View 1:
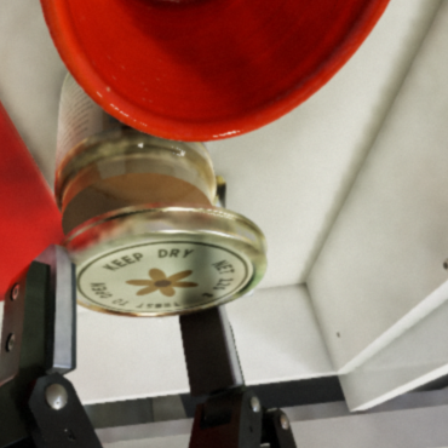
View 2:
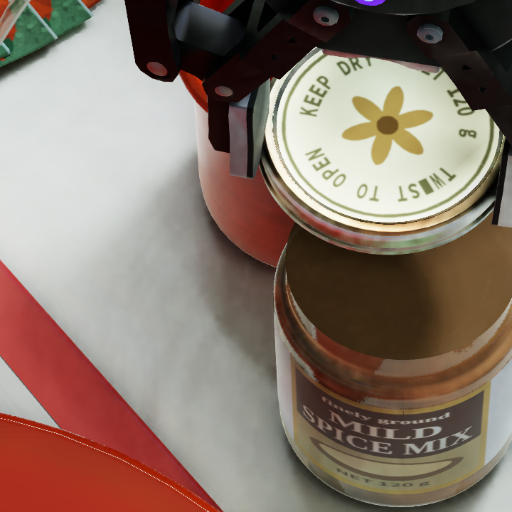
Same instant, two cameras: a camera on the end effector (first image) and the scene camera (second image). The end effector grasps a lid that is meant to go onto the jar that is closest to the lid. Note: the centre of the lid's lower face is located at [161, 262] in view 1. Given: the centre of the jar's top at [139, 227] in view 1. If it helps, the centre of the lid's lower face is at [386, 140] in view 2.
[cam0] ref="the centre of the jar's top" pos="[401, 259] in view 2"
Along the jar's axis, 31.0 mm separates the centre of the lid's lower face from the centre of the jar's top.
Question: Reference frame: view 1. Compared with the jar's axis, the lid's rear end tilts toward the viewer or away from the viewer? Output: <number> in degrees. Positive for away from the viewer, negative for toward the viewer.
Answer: +4.4

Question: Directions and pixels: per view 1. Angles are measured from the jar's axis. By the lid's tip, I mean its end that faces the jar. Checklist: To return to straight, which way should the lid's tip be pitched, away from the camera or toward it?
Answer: The tip should be pitched 4.4° away from the camera.

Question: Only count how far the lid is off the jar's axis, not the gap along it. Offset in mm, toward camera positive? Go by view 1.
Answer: 19 mm

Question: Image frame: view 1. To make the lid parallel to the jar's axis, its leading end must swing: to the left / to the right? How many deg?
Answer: 1.3 degrees left
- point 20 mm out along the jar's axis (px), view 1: [142, 265]
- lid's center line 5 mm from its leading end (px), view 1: [162, 275]
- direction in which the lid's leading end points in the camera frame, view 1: [-0.07, -0.90, 0.44]
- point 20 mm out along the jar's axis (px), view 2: [402, 221]
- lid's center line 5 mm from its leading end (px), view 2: [387, 131]
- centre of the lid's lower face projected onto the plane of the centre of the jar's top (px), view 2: [385, 200]
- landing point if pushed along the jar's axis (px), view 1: [153, 196]

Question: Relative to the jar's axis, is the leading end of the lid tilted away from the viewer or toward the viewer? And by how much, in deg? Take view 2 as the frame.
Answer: 4.3 degrees away

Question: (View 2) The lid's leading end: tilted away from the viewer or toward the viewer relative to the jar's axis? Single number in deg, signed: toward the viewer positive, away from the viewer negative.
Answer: -4.3
